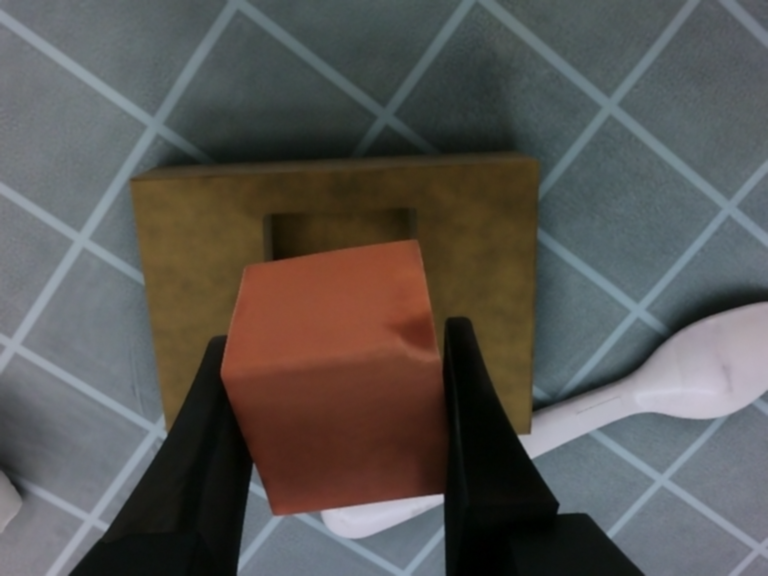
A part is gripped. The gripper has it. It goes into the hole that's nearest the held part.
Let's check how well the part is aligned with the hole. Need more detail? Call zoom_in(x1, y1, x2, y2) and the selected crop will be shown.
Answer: zoom_in(90, 110, 470, 490)
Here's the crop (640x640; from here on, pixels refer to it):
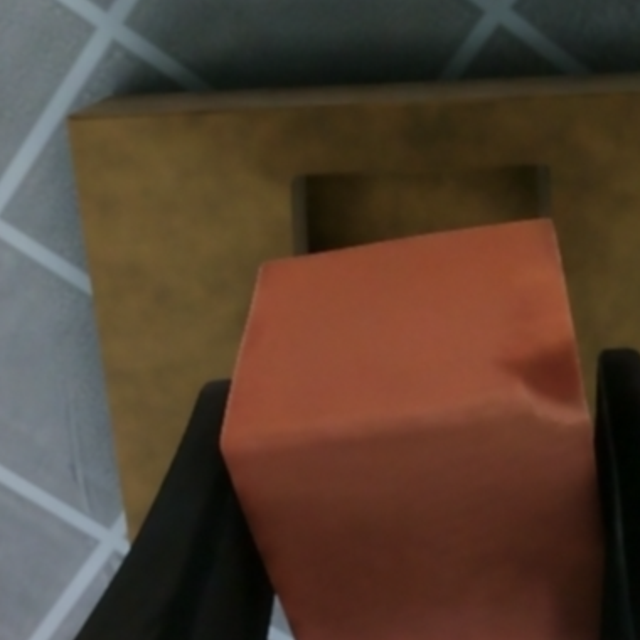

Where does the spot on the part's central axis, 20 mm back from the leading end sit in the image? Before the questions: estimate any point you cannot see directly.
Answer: (425, 459)

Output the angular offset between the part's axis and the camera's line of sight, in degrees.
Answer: 35.2

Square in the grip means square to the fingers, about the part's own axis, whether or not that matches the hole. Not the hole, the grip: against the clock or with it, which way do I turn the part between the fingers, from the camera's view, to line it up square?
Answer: with

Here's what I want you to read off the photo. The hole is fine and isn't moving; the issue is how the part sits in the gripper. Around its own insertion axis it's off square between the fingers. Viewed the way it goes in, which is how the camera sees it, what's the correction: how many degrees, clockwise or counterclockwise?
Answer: 6.8 degrees clockwise

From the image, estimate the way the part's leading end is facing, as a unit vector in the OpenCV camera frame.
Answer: [-0.05, -0.54, 0.84]

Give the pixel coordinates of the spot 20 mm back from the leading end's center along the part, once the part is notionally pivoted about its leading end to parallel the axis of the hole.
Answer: (426, 417)

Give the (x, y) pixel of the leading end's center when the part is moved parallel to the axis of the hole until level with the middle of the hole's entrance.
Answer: (425, 295)

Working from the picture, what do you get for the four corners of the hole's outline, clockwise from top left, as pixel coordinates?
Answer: (282, 175), (551, 162), (556, 404), (305, 418)

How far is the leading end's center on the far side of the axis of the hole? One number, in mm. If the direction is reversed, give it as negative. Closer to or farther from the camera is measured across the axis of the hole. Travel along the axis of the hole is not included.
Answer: 0

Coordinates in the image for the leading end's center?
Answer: (426, 356)

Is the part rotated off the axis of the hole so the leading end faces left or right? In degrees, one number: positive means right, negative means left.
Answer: +0.5

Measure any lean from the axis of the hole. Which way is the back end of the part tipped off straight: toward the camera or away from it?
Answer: The back end is tipped away from the camera.

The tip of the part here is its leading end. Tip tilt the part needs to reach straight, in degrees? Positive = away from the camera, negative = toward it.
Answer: +15.3°

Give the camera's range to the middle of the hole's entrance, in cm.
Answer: 17.1 cm

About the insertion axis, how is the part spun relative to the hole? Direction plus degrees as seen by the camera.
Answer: CCW 6.7°

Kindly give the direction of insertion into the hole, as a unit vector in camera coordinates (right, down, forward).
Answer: [-0.06, -0.29, 0.95]

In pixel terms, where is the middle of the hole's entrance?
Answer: (424, 294)

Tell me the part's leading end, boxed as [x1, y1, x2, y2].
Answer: [250, 214, 580, 479]

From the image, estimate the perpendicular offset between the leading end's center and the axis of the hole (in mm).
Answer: 0
